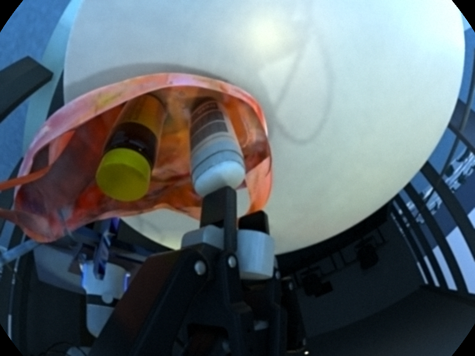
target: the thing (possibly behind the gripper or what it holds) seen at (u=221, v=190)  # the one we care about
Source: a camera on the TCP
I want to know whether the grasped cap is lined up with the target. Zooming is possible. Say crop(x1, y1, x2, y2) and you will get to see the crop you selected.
crop(190, 180, 310, 300)
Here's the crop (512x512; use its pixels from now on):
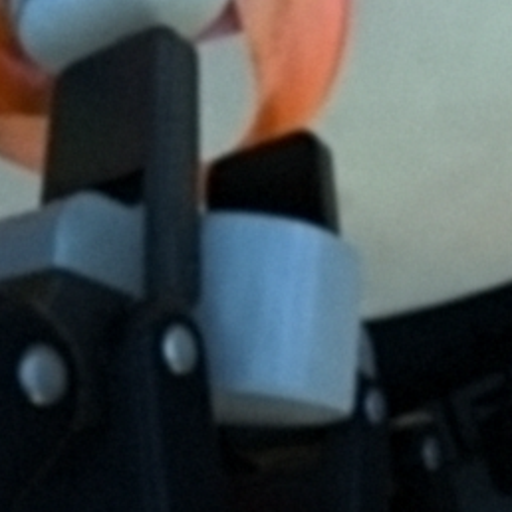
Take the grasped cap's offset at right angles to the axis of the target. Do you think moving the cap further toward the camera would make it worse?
No
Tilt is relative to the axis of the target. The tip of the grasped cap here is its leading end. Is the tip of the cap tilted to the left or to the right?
The tip is tilted to the right.
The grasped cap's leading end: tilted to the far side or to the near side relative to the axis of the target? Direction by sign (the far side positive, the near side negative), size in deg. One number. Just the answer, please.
-6
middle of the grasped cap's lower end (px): (203, 258)
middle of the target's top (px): (132, 43)
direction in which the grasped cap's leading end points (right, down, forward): [0.13, -0.80, 0.58]
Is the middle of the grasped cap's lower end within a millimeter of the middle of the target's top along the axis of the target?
no
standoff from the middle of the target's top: 38.1 mm
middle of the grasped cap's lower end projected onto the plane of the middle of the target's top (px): (155, 46)
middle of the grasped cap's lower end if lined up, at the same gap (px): (176, 258)
